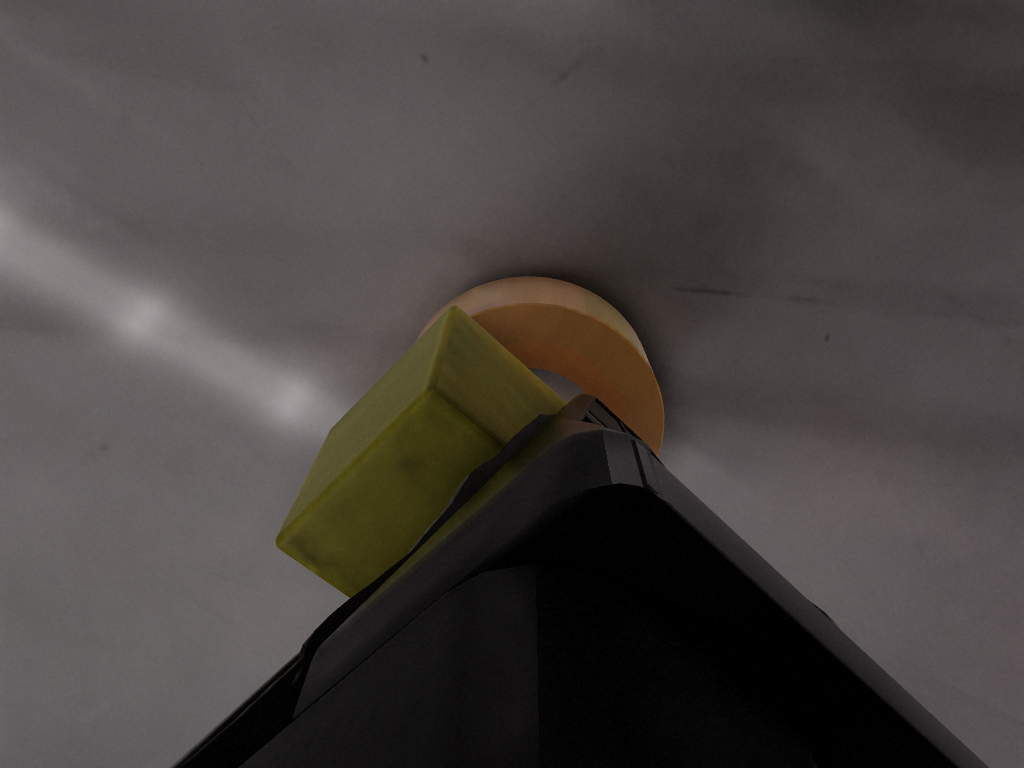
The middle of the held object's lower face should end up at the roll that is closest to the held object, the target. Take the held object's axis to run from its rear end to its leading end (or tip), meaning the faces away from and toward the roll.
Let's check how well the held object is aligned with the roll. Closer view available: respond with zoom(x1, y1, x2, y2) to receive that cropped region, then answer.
zoom(280, 70, 830, 620)
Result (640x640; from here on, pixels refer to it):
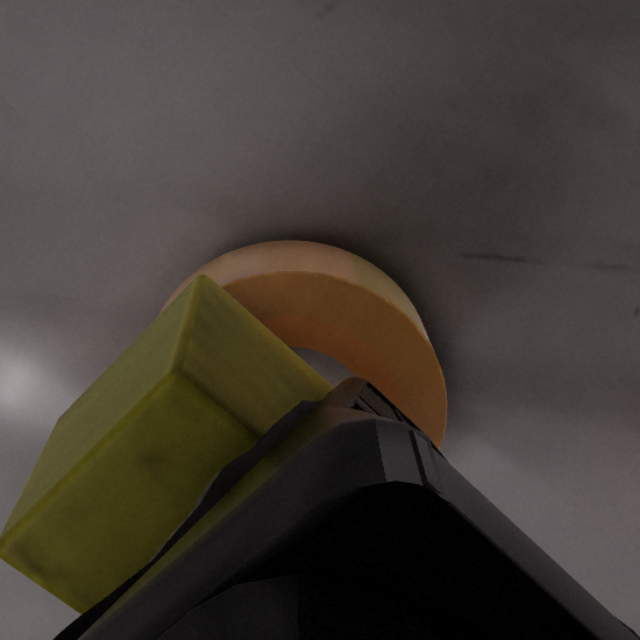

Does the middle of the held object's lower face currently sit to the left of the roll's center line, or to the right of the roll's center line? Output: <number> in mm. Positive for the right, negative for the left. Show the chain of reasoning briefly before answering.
Leading end at (286, 479), roll at (290, 420)
Gap along the axis ≈ 21.4 mm
Pushed straight on, it lands at (283, 405)
Its miss has a component of 5.6 px to the left
Scale that way ≈ 6.16 px/mm
Offset = 5.6 / 6.16 = 0.9 mm
Answer: -0.9

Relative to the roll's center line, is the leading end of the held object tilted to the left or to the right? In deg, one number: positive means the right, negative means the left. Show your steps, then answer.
Leading end at (286, 479)
10 mm back along its center line: (286, 522)
If it were straight, that would be at (287, 523)
The difference has a component of 1.0 px to the left
At about 7.81 px/mm, that's 1.0 / 7.81 = 0.1 mm
Its rear end leans asin(0.1 / 10) = 1° that way, so its leading end points to the right
Answer: +1
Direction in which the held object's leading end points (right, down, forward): [0.01, -0.42, 0.91]
